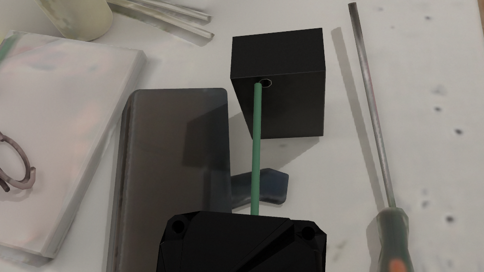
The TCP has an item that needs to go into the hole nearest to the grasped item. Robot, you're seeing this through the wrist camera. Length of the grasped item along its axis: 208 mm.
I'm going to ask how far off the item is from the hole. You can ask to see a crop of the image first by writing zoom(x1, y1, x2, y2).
zoom(210, 50, 310, 150)
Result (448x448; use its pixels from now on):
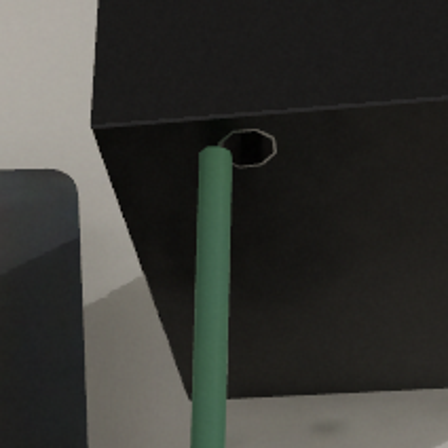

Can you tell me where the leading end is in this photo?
(216, 155)

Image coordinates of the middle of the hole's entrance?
(247, 148)

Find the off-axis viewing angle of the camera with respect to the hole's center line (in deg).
55°

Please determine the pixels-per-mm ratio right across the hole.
7.1

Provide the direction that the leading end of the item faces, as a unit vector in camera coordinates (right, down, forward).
[0.04, -0.93, 0.36]

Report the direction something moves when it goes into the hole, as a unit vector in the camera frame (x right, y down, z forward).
[0.04, -0.89, 0.45]

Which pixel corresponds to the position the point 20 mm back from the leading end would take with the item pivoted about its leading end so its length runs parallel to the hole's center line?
(213, 278)

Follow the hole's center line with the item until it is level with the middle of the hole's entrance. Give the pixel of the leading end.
(216, 140)

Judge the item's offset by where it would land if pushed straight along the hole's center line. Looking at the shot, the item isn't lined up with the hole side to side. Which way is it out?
Left

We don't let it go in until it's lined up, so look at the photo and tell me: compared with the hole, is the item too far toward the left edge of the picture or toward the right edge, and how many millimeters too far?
Toward the left edge, 4.4 mm

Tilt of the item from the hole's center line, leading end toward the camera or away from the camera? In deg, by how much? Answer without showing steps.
toward, 5°

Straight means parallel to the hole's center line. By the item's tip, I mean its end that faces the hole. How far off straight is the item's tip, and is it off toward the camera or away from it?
5°, toward the camera

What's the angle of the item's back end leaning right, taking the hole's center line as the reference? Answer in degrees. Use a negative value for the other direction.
-1

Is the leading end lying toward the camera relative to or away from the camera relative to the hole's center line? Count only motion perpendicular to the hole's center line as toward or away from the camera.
toward

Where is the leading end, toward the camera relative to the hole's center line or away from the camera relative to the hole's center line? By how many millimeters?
toward, 1.9 mm

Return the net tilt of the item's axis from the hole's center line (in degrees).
5°
